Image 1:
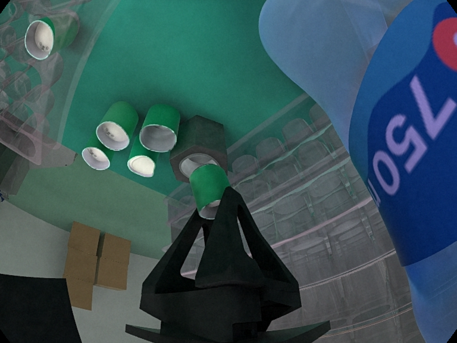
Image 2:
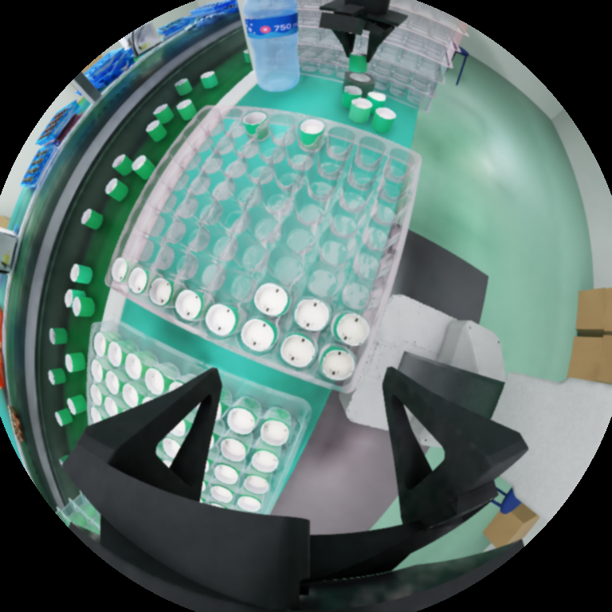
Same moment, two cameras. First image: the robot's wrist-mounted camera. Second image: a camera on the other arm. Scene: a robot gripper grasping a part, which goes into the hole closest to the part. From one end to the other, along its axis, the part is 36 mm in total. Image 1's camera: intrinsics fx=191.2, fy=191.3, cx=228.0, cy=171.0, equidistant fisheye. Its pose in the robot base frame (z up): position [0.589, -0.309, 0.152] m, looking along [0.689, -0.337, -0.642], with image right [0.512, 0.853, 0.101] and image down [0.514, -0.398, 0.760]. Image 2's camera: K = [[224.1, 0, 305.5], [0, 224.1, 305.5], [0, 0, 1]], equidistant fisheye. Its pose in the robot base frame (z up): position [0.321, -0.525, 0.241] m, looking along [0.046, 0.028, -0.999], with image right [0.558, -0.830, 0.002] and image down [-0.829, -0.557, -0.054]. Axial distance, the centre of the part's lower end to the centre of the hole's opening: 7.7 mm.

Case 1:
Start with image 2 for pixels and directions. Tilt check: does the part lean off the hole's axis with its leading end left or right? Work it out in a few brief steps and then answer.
Leading end at x=357, y=72
20 mm back along its center line: x=358, y=62
If it were straight, that would be at x=359, y=63
The difference has a component of 1.2 px left
At about 0.64 px/mm, that's 1.2 / 0.64 = 1.9 mm
Its back end leans asin(1.9 / 20) = 5° that way, so its leading end points right
So: Right

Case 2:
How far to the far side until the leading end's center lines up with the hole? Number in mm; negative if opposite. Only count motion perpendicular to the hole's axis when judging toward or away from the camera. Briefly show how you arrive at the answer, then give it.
Image 2: leading end at x=357, y=72, hole at x=360, y=77
Image 1: leading end at x=206, y=172, hole at x=199, y=168
Let g be the gap along the axis, d the offset away from image 2's camera, and s the offset to the right in image 2
s ≈ -5.5 mm
In image 2 it looks 8.2 mm out along the axis: 0.89 g + 0.45 d = 8.2
In image 1 it looks 5.3 mm across the axis (right is positive): 0.85 d - 0.52 s = 5.3
Solving: g = 7.8 mm, d = 2.9 mm
So: -2.9

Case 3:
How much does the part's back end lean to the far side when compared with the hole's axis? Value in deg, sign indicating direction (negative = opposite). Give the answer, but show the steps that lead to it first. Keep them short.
If it were straight, the part would be seen about 64° from end-on
It's seen about 77° from end-on
Its back end leans 77 - 64 = 13° to the far side, so its leading end points to the near side
So: +13

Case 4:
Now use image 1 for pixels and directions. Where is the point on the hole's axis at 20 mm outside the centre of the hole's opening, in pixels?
x=200, y=187

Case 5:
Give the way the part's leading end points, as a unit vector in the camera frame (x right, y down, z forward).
[-0.33, -0.76, 0.56]

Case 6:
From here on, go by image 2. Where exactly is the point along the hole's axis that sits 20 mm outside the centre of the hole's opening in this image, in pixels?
x=362, y=68

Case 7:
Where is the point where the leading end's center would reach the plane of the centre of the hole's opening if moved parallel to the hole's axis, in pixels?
x=356, y=75

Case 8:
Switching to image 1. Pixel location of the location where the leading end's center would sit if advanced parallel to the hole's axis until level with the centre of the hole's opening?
x=206, y=165

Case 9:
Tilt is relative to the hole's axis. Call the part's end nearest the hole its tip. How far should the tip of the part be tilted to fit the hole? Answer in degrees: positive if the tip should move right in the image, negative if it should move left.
+14°
